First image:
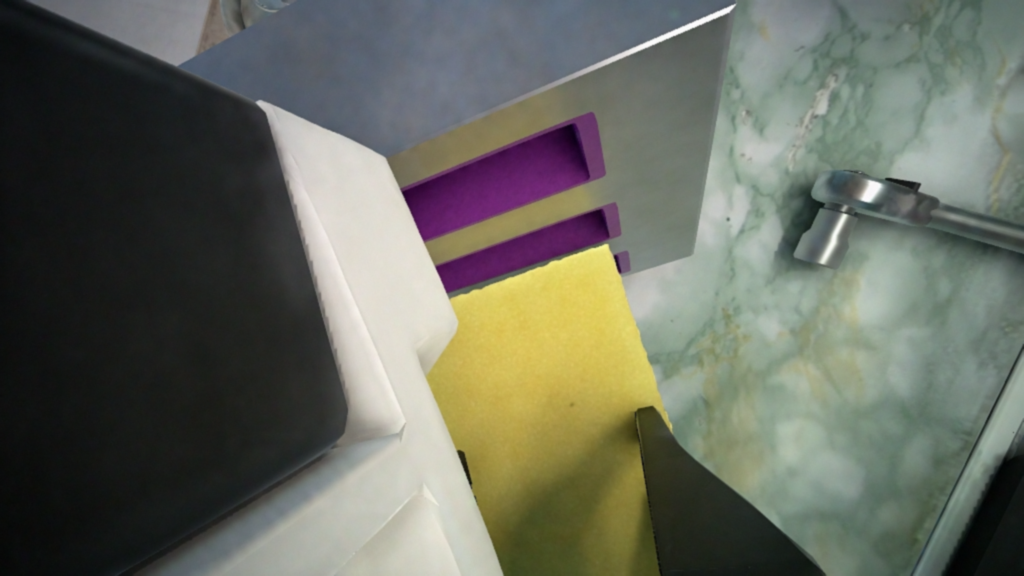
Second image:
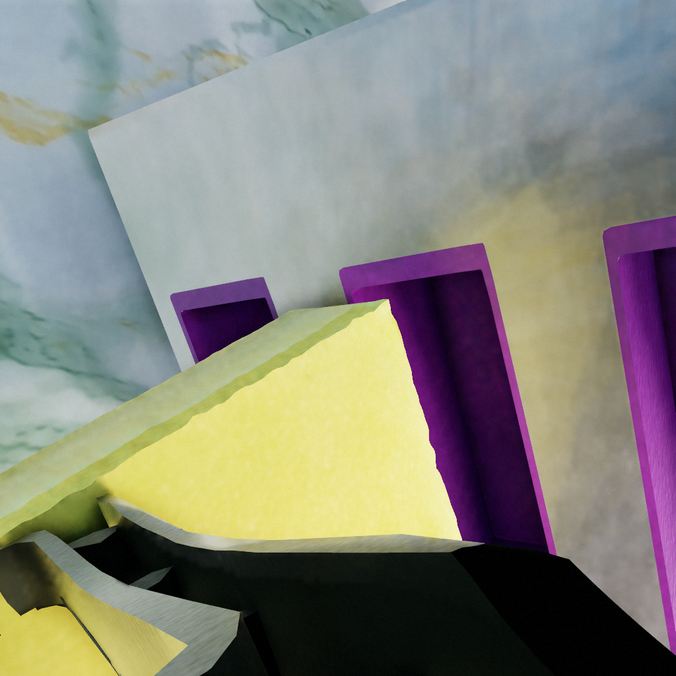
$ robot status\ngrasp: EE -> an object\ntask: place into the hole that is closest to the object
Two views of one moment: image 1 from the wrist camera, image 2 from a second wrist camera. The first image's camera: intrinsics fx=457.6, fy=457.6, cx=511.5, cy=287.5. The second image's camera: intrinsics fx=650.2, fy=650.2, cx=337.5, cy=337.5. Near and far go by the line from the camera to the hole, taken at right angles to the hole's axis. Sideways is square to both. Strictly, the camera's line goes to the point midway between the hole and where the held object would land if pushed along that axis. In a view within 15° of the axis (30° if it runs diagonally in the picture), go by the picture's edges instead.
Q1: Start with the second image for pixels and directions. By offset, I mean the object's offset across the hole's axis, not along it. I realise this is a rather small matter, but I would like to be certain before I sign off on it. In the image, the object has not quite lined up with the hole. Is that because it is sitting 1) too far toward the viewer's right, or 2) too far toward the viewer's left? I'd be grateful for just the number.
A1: 2
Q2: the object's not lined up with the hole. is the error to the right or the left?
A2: to the left
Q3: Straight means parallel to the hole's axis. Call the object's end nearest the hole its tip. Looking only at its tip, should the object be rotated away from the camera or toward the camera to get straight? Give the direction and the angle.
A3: Away from the camera, 7.9°
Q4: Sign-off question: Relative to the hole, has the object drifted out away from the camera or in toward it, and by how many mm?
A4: Out away from the camera, 6 mm
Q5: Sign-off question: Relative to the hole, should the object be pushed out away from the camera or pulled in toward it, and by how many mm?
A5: In toward the camera, 6 mm
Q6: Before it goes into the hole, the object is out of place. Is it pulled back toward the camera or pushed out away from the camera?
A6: Pushed out
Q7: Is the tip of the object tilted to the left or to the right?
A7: The tip is tilted to the right.
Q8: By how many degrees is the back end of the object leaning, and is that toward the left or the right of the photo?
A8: 8.4°, toward the left.
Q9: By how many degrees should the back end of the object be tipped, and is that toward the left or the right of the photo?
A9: 8.4°, toward the right.
